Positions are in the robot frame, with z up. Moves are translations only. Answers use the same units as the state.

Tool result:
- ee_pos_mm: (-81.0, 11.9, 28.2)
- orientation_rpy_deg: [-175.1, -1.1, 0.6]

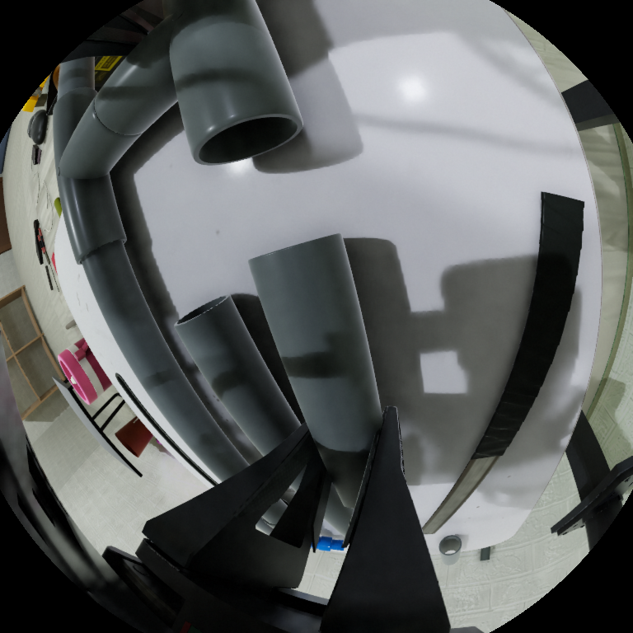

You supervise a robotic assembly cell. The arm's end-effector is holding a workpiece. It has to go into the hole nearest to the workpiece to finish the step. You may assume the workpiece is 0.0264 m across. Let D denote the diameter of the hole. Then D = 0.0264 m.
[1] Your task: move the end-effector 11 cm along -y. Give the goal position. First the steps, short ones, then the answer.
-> Now at (-81.0, 11.9, 28.2)
Move by (0.0, -110.0, 0.0)
x: -81.0 + 0.0 = -81.0
y: 11.9 - 110.0 = -98.1
z: 28.2 + 0.0 = 28.2
Answer: (-81.0, -98.1, 28.2)
